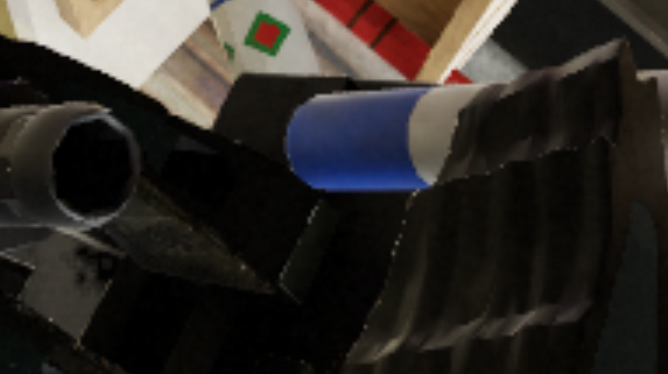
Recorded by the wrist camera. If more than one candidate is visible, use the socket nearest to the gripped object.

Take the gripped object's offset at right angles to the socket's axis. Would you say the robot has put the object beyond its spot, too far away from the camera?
Yes
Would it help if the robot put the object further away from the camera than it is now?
No
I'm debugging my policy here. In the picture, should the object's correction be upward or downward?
Downward
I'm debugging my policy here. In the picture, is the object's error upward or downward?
Upward
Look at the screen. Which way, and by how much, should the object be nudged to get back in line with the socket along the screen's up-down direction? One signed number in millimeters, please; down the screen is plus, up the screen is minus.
+1.7 mm
